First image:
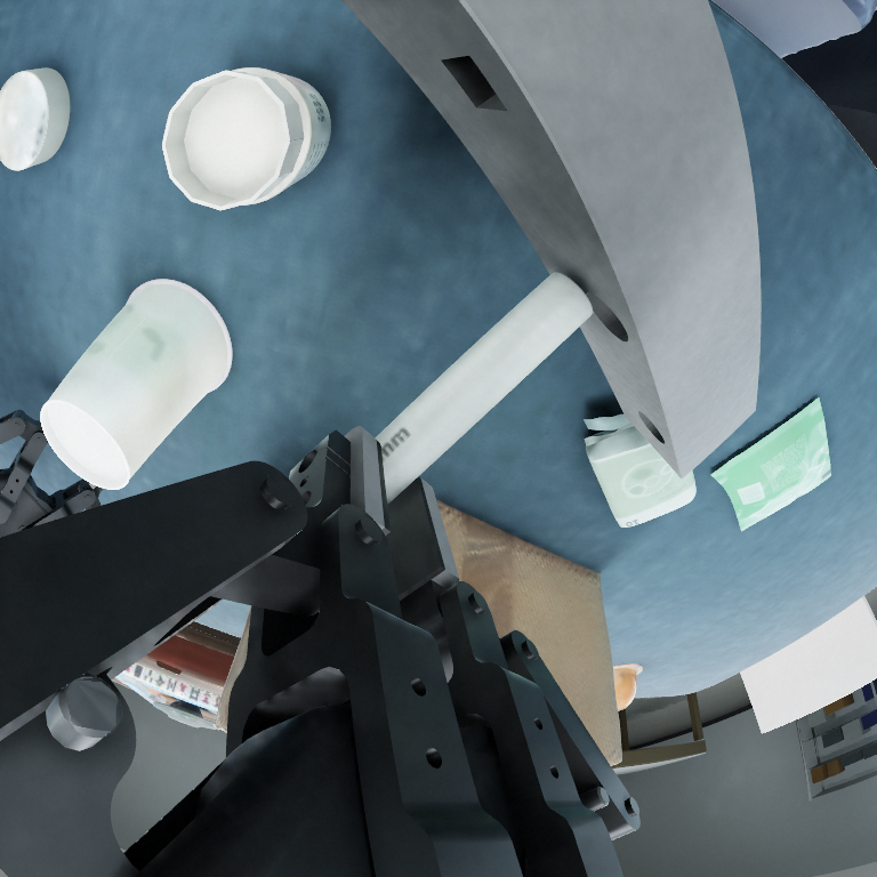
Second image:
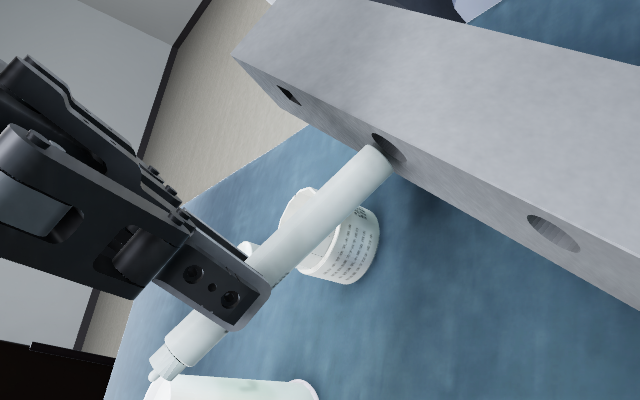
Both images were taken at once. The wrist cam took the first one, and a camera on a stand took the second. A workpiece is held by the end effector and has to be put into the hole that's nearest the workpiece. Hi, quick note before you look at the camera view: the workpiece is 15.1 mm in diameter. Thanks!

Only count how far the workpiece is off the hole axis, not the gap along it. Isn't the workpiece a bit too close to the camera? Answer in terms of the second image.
No
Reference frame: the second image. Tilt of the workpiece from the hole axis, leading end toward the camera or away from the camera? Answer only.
away
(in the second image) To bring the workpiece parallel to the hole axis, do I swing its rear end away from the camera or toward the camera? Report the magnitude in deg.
away, 2°
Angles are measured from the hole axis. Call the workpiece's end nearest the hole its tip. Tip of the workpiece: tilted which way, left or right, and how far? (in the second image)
7° to the right
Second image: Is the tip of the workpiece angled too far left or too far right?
Too far right
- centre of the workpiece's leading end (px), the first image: x=573, y=293
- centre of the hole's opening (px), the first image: x=607, y=317
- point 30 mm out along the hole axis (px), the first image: x=523, y=388
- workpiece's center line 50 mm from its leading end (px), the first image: x=435, y=420
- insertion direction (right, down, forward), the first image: [0.74, -0.63, -0.22]
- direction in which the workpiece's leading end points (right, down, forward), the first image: [0.73, -0.68, -0.11]
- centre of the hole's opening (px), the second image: x=389, y=147
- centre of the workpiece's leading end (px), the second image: x=380, y=158
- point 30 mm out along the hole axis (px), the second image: x=337, y=210
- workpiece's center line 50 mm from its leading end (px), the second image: x=287, y=247
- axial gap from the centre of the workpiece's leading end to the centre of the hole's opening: 2.9 mm
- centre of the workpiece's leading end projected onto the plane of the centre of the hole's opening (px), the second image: x=385, y=152
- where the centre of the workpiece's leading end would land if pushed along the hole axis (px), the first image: x=580, y=286
